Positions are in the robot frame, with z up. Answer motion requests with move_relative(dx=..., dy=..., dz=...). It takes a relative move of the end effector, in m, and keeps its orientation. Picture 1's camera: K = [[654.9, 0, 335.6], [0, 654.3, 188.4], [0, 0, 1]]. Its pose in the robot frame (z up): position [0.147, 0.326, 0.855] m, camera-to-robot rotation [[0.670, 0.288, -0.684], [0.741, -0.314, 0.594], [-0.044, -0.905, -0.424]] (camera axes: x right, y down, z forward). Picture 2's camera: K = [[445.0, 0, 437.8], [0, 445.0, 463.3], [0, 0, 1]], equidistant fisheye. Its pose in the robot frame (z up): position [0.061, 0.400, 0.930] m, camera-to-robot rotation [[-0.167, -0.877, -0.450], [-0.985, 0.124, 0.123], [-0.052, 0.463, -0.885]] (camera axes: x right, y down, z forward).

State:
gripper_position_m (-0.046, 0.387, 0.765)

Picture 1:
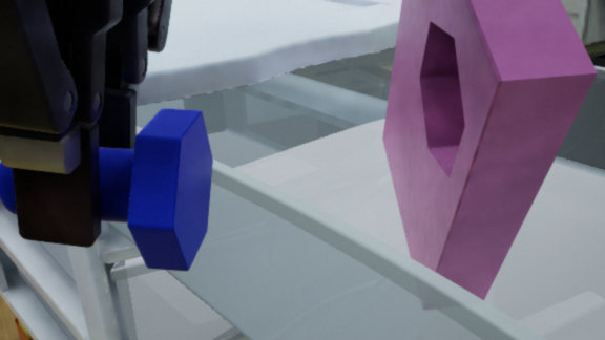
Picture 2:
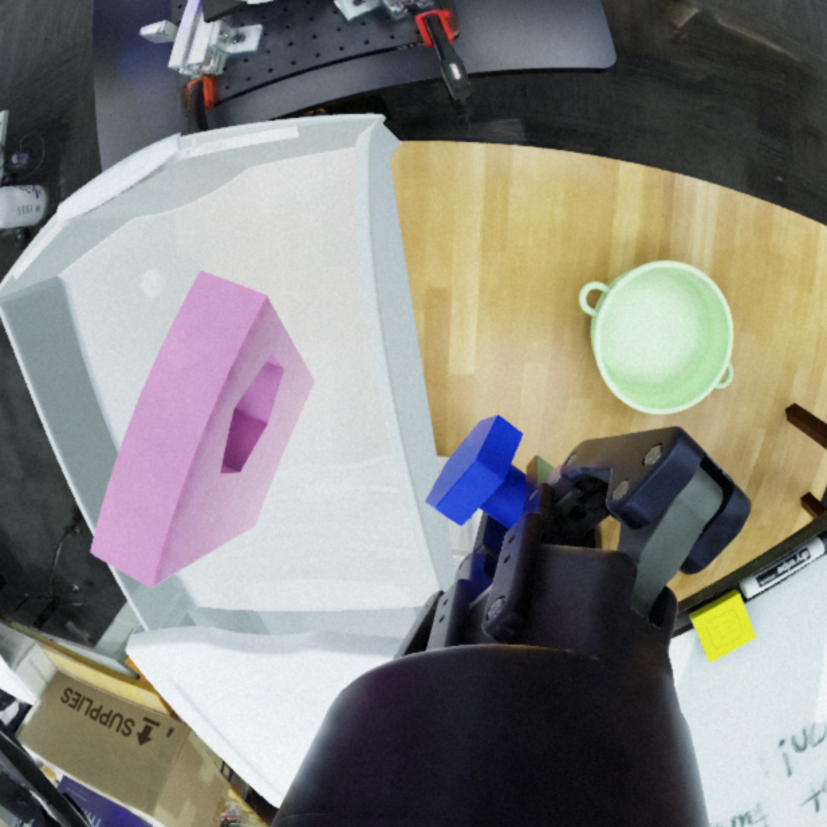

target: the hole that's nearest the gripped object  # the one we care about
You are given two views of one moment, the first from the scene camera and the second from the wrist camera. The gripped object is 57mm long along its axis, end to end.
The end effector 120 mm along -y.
move_relative(dx=0.000, dy=-0.120, dz=0.000)
